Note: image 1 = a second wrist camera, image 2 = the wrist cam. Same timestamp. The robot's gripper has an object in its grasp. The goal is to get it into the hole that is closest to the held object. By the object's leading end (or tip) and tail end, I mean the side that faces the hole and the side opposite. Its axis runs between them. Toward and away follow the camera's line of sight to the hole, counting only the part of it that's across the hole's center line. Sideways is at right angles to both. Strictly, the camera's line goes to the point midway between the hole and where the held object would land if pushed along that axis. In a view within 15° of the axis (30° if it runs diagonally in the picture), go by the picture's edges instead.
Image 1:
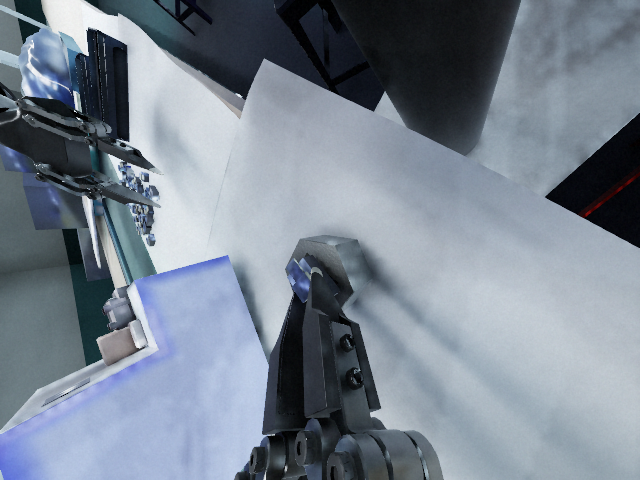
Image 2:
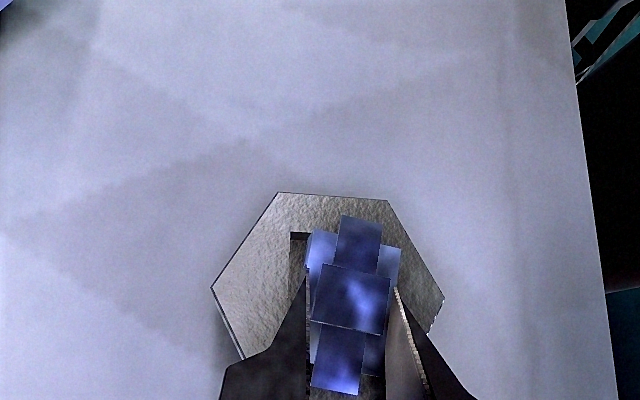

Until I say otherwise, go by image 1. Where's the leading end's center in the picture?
[317, 281]
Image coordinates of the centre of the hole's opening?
[314, 278]
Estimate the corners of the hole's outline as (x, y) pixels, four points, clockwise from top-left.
[306, 252], [338, 283], [322, 305], [294, 275]
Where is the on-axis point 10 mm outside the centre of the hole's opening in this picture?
[303, 283]
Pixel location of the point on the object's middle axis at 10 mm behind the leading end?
[306, 286]
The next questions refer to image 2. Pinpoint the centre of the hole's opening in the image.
[332, 292]
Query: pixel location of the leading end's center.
[338, 304]
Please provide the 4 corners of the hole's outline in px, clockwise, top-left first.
[290, 231], [375, 236], [377, 357], [284, 355]
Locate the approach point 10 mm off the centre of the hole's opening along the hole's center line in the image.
[341, 285]
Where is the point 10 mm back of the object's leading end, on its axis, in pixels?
[349, 300]
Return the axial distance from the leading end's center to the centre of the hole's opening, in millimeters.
1.2
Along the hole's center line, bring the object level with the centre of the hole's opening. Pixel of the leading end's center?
[337, 305]
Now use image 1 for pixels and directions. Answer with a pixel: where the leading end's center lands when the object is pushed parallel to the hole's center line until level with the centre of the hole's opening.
[318, 280]
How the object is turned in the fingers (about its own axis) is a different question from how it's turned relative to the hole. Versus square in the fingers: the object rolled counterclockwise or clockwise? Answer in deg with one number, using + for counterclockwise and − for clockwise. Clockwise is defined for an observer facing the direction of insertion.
0.0
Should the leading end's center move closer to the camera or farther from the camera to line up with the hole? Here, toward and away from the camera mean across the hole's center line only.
Farther
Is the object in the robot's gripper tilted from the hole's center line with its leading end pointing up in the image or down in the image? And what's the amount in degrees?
1.0° up
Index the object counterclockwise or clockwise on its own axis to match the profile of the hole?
Counterclockwise
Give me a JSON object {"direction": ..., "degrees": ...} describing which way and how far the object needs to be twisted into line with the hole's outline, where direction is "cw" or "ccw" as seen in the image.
{"direction": "ccw", "degrees": 9.4}
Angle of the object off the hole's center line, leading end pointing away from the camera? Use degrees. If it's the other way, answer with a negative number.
+1.4
